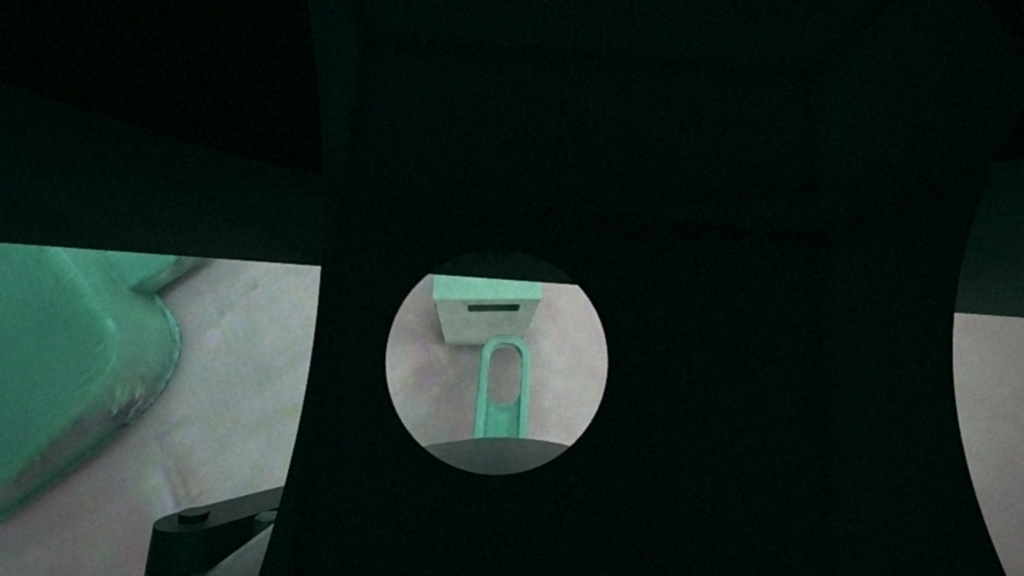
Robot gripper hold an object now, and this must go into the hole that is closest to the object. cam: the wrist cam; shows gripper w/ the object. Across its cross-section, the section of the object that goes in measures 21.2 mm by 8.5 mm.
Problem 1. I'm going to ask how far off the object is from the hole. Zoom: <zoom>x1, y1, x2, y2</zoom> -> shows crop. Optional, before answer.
<zoom>380, 210, 580, 410</zoom>
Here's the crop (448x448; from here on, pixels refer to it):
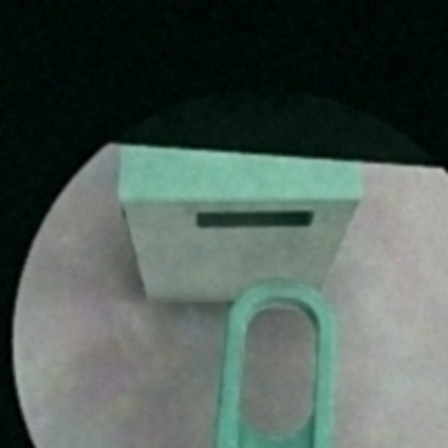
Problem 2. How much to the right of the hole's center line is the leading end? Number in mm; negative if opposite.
5.3
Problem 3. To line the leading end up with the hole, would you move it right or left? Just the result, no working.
Left
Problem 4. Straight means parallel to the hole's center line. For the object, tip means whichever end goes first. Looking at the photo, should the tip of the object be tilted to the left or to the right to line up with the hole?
To the left.
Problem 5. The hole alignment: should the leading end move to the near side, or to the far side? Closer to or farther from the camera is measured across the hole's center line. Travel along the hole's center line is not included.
Near side
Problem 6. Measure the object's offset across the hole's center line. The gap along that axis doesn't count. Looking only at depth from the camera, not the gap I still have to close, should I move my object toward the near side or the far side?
Toward the near side.
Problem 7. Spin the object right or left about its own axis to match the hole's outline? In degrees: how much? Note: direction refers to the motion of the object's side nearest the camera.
Right, 2 degrees
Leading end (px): [284, 283]
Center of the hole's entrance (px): [254, 219]
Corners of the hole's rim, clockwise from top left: [195, 212], [315, 211], [310, 226], [196, 227]
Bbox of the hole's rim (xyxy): [195, 211, 315, 227]
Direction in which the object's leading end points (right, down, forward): [0.06, -0.93, 0.35]
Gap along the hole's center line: 10.1 mm
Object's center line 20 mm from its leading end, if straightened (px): [287, 387]
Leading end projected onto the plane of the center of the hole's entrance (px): [282, 233]
